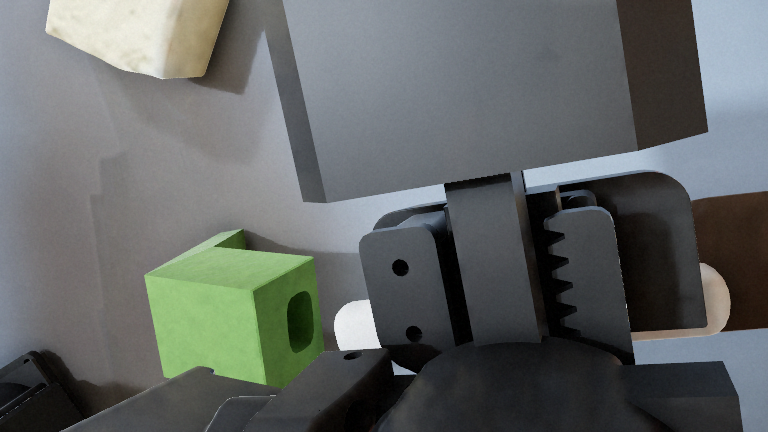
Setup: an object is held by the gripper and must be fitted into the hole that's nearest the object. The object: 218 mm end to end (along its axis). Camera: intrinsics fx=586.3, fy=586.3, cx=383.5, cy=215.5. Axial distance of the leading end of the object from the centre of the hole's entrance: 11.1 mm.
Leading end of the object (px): [337, 333]
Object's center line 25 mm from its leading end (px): [407, 326]
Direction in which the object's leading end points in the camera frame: [-0.93, 0.15, 0.33]
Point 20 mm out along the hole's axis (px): [350, 330]
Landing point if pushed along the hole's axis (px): [311, 328]
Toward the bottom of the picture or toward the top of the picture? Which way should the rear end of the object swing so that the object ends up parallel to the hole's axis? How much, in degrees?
14 degrees down
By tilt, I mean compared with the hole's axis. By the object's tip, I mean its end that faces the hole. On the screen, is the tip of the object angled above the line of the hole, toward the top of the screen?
No
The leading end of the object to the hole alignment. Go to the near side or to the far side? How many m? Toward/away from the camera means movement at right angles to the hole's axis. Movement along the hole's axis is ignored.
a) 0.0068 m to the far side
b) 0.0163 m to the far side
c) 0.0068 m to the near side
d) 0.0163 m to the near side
c
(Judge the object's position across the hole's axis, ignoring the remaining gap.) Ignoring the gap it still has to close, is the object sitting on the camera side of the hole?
No
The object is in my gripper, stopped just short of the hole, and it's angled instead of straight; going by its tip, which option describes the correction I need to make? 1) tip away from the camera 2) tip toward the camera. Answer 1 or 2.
1
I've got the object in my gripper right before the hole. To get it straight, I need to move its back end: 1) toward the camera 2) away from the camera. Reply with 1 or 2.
1
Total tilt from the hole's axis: 15 degrees
